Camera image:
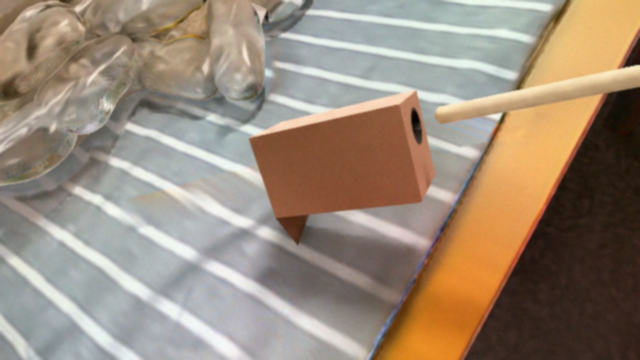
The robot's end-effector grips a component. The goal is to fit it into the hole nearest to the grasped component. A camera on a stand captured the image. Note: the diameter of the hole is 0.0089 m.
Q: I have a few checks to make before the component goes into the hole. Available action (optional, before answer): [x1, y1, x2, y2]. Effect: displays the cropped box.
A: [400, 60, 570, 230]
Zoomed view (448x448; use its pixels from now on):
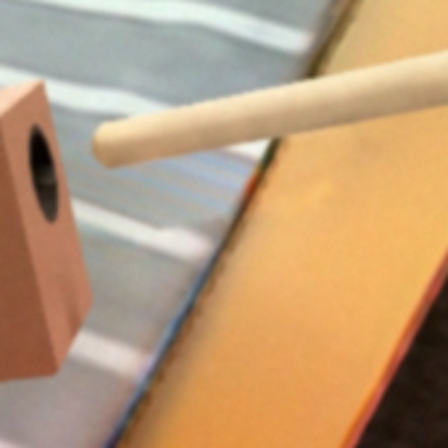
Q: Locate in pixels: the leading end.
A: (95, 148)
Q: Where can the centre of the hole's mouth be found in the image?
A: (44, 174)
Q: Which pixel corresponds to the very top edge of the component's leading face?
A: (91, 125)
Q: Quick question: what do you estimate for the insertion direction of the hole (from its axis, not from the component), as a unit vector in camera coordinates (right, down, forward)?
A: [-0.87, 0.13, 0.48]
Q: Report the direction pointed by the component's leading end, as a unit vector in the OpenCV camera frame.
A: [-0.86, 0.12, 0.50]
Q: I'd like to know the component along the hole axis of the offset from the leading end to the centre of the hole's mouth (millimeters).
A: 5.8 mm
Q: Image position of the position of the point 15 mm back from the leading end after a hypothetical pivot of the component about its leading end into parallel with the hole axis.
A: (255, 116)
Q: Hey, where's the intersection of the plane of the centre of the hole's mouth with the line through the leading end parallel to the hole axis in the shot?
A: (38, 160)
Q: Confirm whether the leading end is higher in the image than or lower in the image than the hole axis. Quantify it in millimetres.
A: higher, 1.5 mm
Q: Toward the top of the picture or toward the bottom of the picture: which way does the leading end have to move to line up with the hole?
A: down
